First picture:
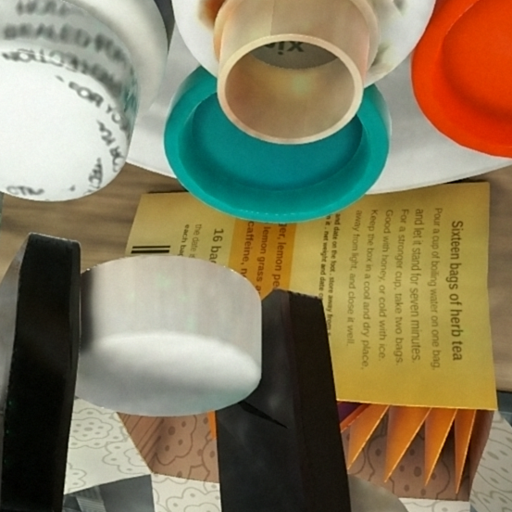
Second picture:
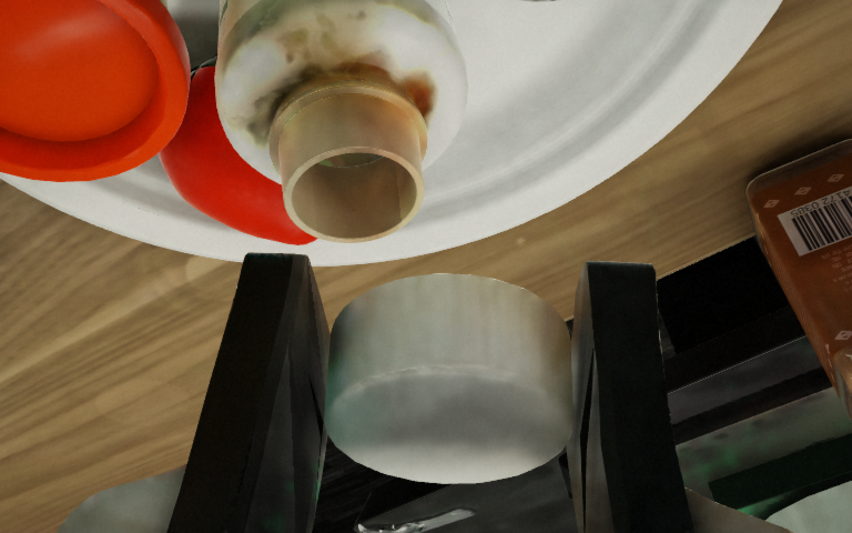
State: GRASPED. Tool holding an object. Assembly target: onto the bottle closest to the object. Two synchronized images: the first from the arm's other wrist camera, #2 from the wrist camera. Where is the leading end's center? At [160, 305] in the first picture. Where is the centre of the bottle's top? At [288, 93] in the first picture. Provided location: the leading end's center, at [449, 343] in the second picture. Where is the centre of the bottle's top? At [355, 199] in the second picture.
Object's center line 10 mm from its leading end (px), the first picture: [159, 372]
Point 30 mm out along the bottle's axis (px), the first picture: [267, 253]
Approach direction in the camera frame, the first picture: [0.20, -0.83, 0.51]
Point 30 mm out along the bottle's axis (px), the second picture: [375, 367]
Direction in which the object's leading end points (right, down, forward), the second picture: [0.04, -0.78, 0.62]
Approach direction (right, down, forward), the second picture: [-0.14, -0.78, 0.61]
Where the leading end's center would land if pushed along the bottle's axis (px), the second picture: [409, 132]
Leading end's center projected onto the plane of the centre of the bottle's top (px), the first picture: [198, 120]
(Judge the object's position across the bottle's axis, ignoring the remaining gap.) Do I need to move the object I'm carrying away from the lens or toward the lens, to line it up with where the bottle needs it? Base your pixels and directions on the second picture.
I need to move it away from the lens.
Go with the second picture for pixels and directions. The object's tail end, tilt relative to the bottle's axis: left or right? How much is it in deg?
Left, 10.3°
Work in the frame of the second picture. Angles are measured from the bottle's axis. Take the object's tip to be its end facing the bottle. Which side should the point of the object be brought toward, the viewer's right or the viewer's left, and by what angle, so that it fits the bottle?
The viewer's left, 10.3°
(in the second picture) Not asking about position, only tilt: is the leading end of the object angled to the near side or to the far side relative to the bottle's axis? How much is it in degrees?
Far side, 0.9°
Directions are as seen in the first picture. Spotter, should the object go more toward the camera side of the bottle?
Yes
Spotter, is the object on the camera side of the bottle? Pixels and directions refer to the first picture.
No
